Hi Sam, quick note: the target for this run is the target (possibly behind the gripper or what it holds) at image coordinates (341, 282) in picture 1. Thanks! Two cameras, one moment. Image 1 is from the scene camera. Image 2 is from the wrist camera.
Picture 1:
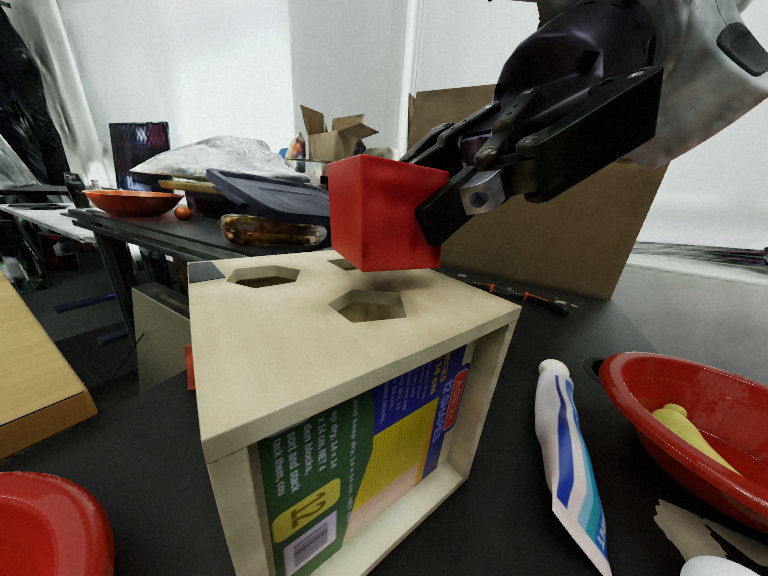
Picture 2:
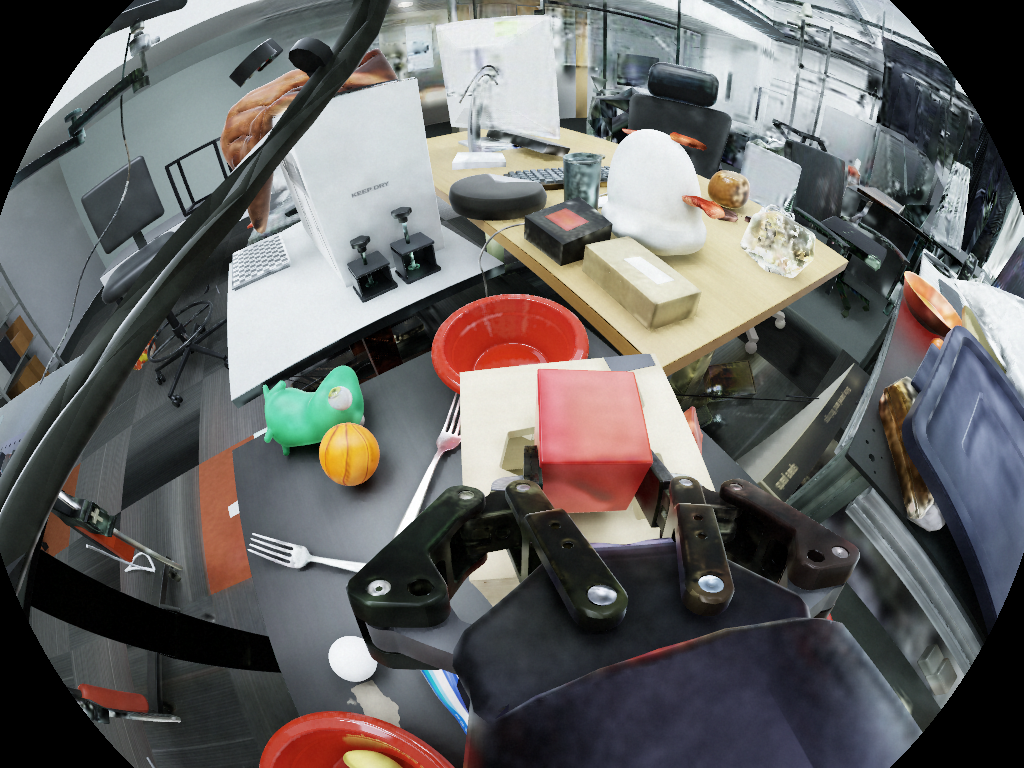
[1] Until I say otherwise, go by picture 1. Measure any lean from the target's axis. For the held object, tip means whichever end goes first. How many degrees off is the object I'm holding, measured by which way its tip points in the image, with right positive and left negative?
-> -3°
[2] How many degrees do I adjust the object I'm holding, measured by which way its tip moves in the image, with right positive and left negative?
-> 3°
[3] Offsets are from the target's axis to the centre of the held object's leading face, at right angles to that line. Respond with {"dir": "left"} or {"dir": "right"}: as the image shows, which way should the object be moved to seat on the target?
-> {"dir": "left"}
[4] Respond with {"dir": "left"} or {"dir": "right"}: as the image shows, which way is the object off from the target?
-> {"dir": "right"}
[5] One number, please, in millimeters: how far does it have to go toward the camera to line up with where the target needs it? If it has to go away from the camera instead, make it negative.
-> +4.0 mm
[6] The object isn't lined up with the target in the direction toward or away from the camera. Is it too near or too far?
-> Too far
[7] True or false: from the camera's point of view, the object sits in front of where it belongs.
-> False
